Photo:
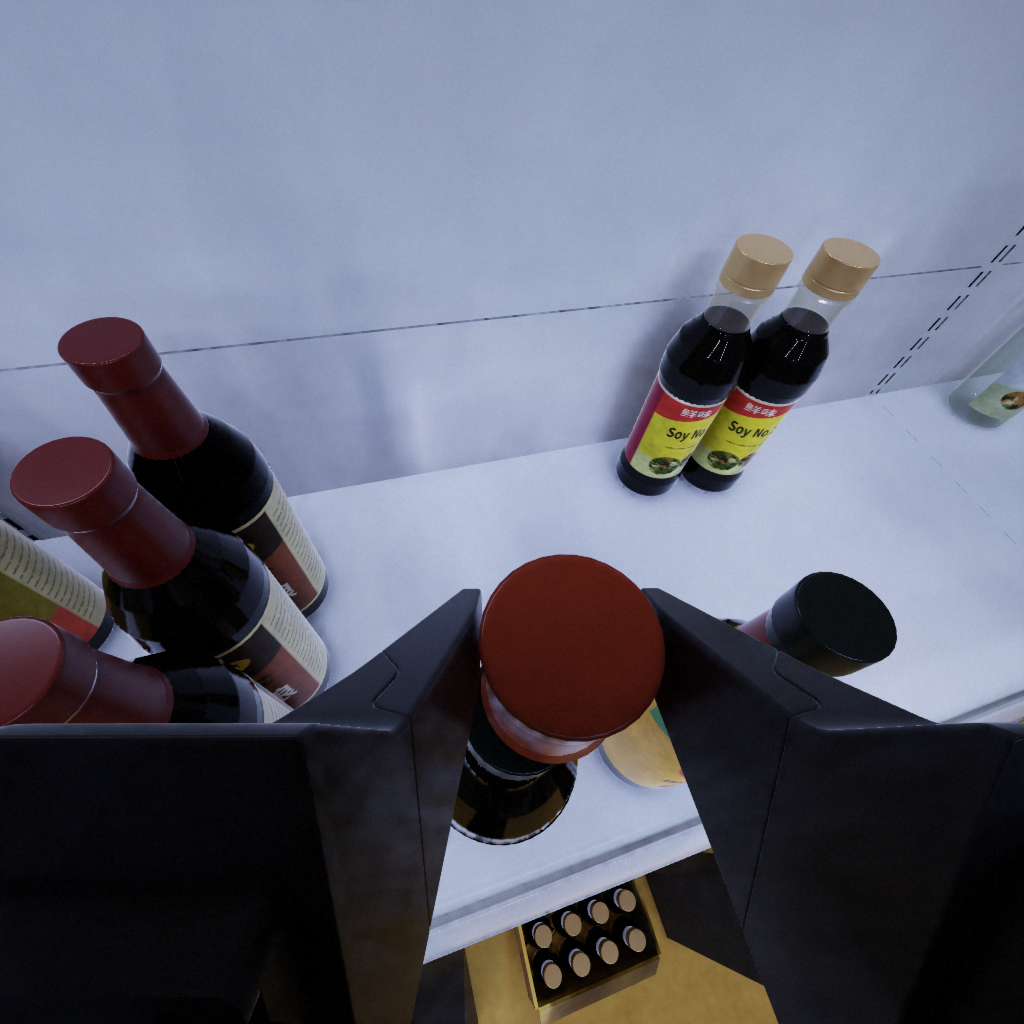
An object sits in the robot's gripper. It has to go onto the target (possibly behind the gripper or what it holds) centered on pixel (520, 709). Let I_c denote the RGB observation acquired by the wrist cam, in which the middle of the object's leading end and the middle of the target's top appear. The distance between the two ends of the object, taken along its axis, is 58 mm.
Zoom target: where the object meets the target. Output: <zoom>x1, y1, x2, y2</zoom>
<zoom>410, 560, 720, 870</zoom>
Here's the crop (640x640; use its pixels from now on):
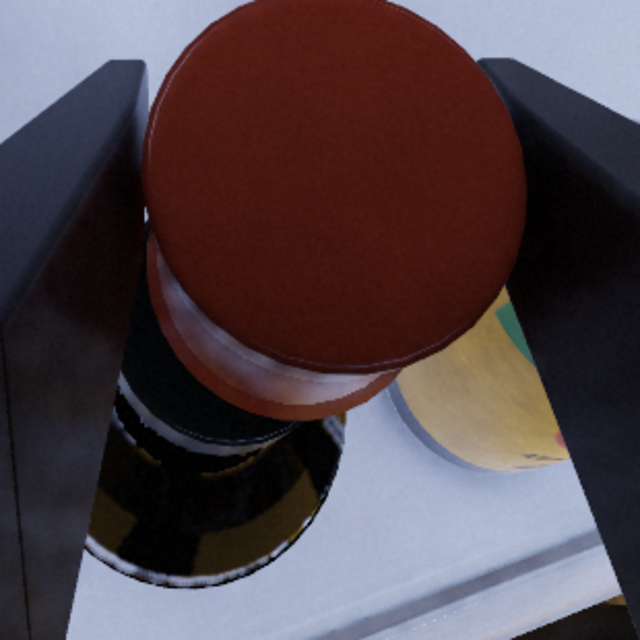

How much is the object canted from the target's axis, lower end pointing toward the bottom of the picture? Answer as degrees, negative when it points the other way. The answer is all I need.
-5

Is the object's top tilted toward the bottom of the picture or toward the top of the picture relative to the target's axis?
Down

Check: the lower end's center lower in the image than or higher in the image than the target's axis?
Higher

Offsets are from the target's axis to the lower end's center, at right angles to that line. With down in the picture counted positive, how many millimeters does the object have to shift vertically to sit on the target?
5.0 mm

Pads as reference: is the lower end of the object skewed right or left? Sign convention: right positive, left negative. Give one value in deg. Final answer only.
0

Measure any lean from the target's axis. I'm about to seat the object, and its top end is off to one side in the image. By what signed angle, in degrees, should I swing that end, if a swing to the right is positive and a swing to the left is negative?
5°

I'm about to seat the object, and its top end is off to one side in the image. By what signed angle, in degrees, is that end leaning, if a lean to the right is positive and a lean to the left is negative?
-5°

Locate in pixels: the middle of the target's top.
(228,308)

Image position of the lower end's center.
(289,259)

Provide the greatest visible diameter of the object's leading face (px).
305 px

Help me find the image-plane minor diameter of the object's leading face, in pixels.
282 px

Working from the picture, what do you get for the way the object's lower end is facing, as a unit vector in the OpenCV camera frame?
[0.00, 0.47, 0.88]

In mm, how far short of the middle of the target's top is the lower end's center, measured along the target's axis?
Can't tell exactly when looking along the axis: roughly 0 to 10 mm. A side view would settle it.

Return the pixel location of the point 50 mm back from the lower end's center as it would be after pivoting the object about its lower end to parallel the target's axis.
(369,124)

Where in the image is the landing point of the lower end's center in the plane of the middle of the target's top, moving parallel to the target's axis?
(282,272)
